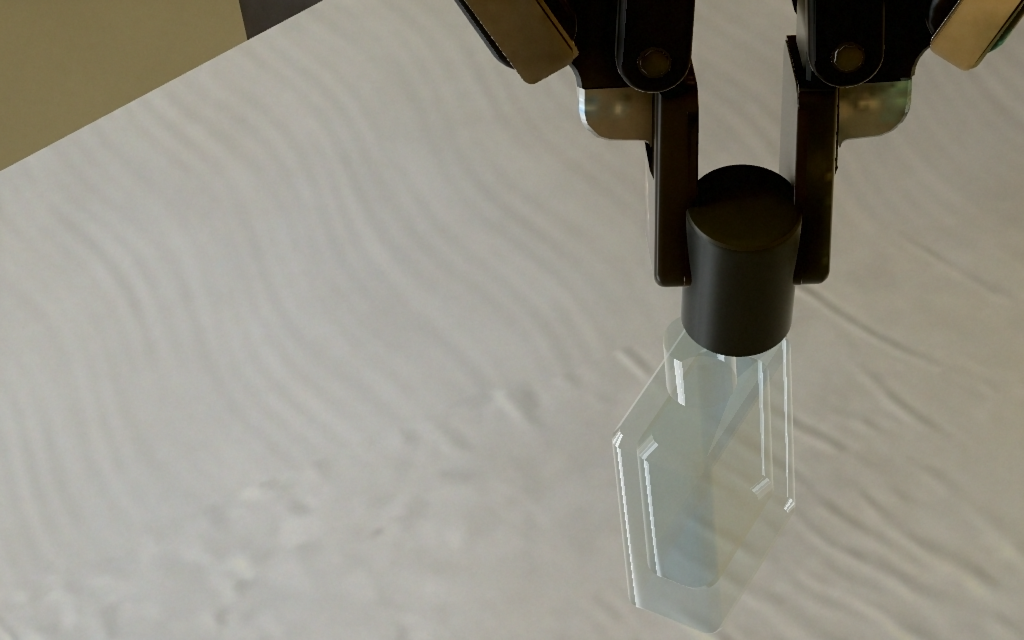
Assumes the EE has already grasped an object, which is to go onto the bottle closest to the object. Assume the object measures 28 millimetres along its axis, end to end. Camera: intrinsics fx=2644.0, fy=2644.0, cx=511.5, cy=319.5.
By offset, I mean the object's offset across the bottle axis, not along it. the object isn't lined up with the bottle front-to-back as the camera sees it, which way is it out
forward, toward the camera
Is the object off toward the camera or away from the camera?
toward the camera
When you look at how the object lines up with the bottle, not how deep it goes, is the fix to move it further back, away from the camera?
Yes
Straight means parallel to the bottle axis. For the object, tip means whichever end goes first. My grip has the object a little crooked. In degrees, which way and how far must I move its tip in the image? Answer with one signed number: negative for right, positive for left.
-5°
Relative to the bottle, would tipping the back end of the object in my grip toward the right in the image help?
No
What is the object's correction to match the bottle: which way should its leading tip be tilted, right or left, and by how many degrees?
Right, 5 degrees
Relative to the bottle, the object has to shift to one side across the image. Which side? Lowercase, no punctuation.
left
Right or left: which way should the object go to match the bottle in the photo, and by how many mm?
Left, 7 mm
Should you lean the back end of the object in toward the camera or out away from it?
away
